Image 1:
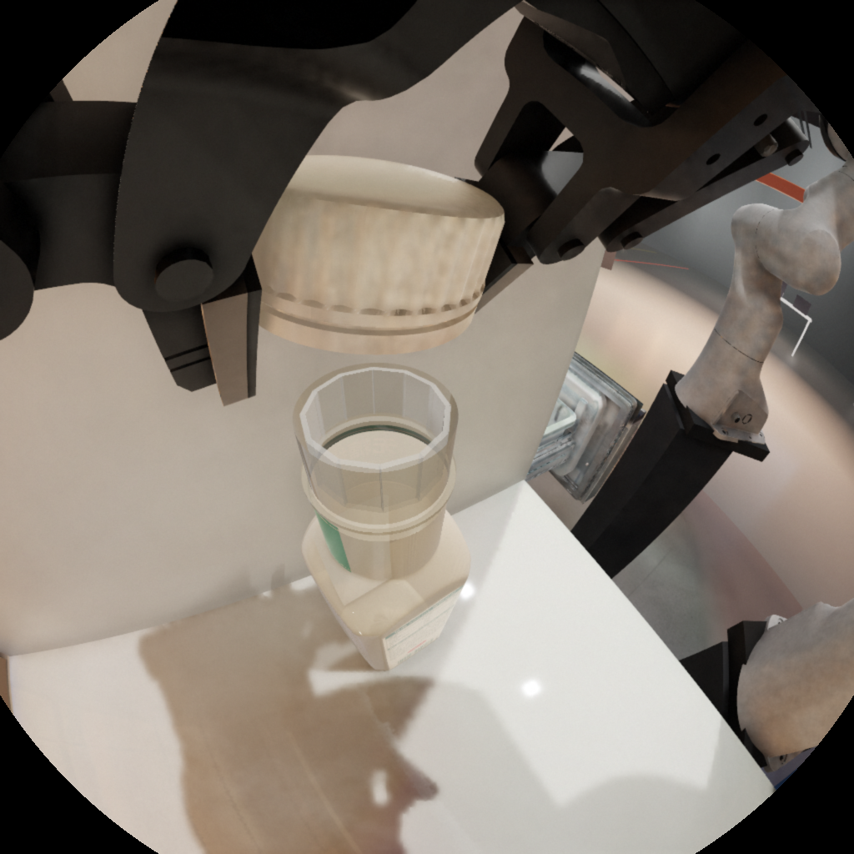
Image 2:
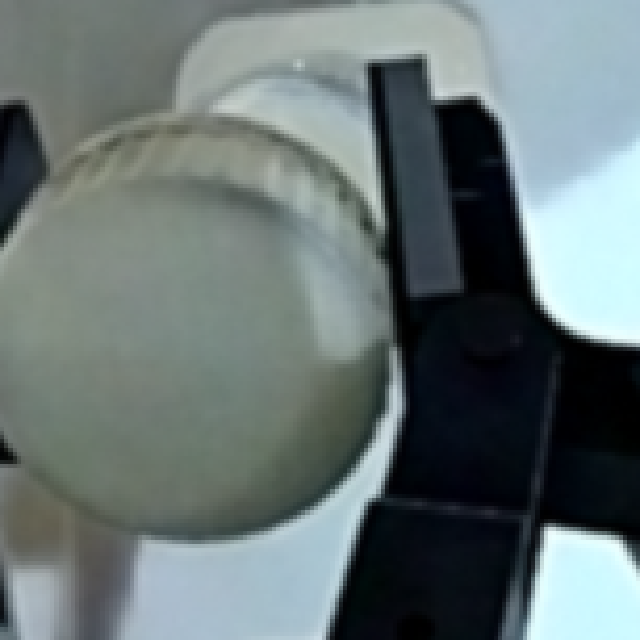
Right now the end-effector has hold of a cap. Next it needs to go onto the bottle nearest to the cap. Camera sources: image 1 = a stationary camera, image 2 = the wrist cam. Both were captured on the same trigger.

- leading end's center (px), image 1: [357, 281]
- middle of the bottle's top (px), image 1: [375, 409]
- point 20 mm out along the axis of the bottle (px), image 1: [372, 332]
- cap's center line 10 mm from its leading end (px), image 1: [366, 227]
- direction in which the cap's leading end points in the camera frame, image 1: [-0.23, 0.63, 0.74]
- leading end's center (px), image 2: [202, 295]
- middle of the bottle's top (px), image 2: [279, 227]
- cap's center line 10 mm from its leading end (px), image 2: [190, 334]
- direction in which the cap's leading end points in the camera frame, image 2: [0.12, -0.20, 0.97]
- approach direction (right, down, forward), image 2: [0.21, -0.02, 0.98]
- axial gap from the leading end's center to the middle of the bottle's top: 32.0 mm
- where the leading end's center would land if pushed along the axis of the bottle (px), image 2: [253, 241]
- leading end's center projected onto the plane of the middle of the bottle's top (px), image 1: [364, 419]

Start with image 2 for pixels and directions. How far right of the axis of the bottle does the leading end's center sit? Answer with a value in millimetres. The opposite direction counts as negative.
-3.5

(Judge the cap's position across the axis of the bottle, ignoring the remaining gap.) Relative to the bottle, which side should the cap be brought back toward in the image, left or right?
Right

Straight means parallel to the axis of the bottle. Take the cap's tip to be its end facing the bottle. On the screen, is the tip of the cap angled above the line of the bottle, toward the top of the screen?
Yes

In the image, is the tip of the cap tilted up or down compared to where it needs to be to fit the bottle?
up

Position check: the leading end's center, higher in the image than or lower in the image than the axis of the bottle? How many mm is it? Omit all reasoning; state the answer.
2.1 mm lower

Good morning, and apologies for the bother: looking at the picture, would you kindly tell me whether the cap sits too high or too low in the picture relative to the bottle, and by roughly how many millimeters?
Too low, by 2.1 mm

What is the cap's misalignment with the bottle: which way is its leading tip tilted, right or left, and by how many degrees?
Left, 5 degrees

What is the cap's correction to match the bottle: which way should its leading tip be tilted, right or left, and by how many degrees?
Right, 5 degrees
